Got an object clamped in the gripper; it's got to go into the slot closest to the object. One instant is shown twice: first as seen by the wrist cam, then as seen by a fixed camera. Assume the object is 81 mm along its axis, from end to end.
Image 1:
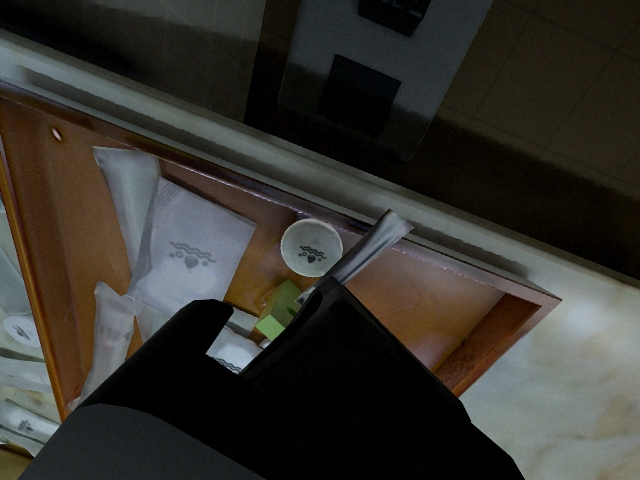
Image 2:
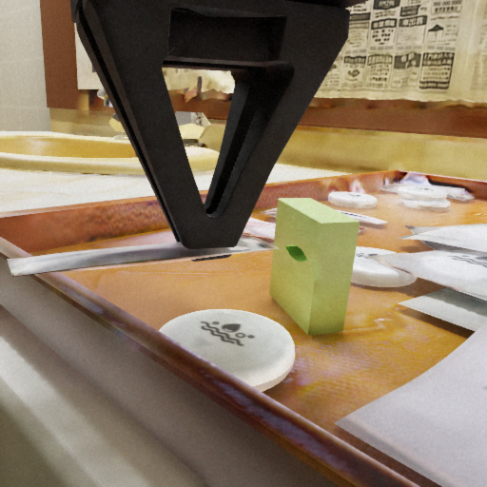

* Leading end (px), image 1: (303, 308)
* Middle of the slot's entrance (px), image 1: (294, 313)
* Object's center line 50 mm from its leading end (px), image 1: (359, 257)
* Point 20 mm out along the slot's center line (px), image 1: (315, 298)
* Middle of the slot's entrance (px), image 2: (295, 252)
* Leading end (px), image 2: (267, 242)
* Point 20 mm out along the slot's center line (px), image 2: (244, 255)
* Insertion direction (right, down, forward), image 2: [0.94, -0.05, 0.34]
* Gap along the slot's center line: 12.2 mm
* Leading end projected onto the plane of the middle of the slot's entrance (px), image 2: (298, 240)
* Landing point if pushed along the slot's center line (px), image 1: (290, 317)
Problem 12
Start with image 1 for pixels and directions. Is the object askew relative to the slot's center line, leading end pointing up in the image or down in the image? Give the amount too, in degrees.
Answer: Down, 6°
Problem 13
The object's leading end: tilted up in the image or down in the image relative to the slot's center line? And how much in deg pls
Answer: Down, 6°
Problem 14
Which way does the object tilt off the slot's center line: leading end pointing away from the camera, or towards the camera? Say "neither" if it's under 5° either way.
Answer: neither
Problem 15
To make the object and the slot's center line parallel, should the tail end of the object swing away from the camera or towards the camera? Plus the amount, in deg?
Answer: Away, 2°
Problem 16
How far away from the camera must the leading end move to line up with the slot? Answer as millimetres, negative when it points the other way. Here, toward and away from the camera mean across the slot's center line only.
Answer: 5.2
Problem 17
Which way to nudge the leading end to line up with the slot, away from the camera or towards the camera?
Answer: Away
